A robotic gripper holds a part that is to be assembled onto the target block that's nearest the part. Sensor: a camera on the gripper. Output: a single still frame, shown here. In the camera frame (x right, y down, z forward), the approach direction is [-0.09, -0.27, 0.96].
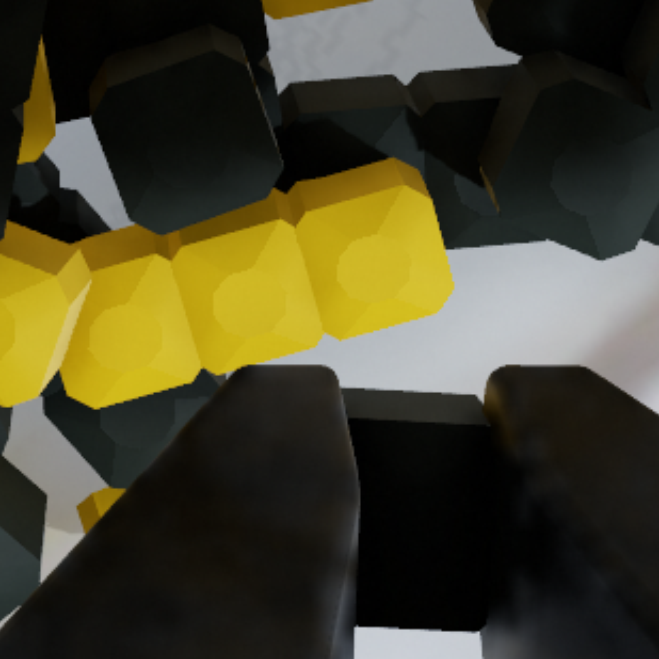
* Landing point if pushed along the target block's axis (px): x=330, y=272

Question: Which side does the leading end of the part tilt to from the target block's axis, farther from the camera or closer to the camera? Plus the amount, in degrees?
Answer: Farther, 11°

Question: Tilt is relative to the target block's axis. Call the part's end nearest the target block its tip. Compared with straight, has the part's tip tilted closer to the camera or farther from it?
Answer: Farther from the camera.
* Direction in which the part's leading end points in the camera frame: [-0.05, -0.10, 0.99]
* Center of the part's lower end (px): x=399, y=489
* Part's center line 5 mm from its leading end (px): x=410, y=517
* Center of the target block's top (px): x=251, y=303

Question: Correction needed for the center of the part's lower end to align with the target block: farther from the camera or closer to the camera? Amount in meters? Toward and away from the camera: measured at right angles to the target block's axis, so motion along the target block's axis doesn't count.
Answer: Farther, 0.0005 m

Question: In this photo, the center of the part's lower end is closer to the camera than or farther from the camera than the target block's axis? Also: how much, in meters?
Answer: Closer, 0.0005 m
